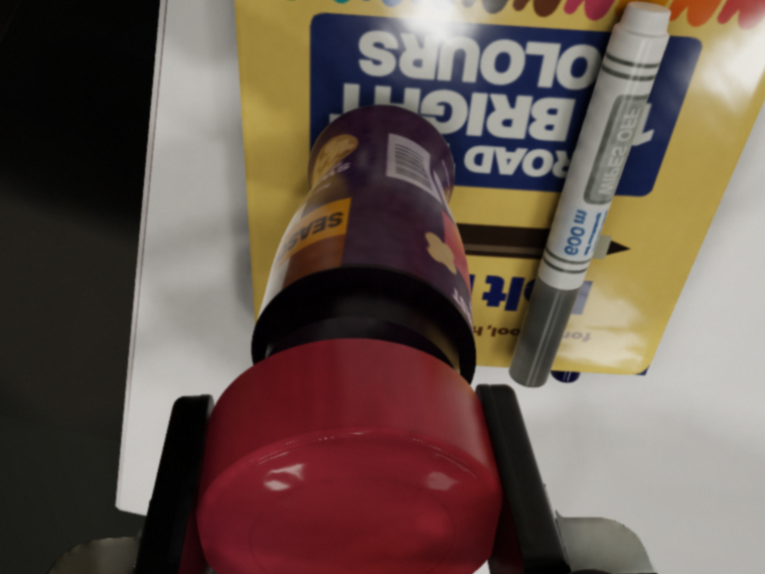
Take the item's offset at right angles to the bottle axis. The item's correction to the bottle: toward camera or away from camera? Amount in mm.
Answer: Away from camera, 7 mm.
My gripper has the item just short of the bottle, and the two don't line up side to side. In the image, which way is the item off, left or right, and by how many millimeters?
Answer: Left, 1 mm
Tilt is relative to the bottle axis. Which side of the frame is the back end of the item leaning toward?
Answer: Right
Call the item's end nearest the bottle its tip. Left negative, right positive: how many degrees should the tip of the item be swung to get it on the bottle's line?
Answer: 7°
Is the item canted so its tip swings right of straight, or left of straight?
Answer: Left
